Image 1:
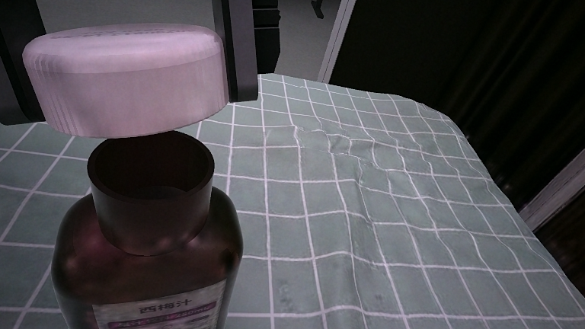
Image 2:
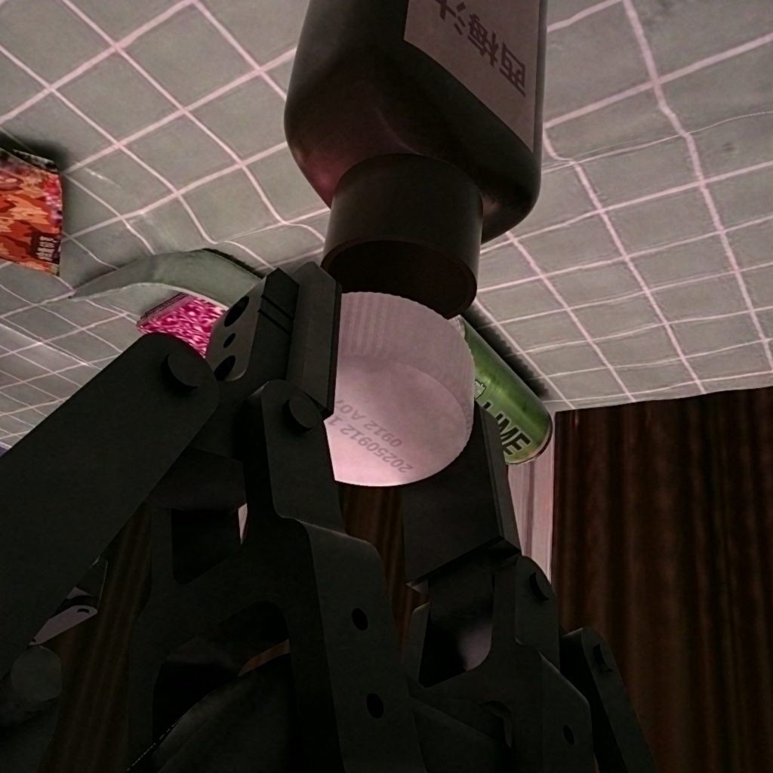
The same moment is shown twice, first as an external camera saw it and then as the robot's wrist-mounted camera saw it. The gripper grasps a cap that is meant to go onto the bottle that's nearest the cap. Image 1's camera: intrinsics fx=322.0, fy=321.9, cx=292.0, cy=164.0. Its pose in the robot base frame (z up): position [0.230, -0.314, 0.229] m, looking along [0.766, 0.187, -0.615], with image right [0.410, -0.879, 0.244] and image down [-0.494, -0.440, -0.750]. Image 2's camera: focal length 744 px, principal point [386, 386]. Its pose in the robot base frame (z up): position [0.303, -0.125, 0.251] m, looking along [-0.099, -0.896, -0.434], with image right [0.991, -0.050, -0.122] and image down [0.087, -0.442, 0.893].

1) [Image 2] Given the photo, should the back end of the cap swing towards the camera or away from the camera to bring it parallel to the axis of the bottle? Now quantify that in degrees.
away, 16.8 degrees
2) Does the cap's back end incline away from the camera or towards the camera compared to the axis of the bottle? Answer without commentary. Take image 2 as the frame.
towards
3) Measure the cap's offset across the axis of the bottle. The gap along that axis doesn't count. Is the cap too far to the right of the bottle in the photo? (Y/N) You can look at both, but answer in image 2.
N
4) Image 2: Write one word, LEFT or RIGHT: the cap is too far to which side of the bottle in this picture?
LEFT
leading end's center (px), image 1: [146, 103]
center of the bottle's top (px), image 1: [155, 161]
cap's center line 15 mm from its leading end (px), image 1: [130, 40]
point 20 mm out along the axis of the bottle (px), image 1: [154, 103]
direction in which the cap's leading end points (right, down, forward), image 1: [0.00, 0.86, 0.50]
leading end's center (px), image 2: [373, 368]
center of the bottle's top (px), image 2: [397, 284]
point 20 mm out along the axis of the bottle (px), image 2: [386, 365]
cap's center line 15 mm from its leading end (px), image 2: [365, 424]
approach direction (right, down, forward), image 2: [0.12, -0.89, 0.43]
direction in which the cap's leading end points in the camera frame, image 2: [0.09, -0.73, 0.68]
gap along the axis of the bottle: 21.0 mm
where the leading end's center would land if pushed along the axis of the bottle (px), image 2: [385, 283]
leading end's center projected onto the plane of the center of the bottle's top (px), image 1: [148, 165]
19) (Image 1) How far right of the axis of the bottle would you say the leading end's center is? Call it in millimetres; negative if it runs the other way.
-1.9
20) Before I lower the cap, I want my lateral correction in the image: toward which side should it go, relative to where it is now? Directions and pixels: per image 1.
The right.
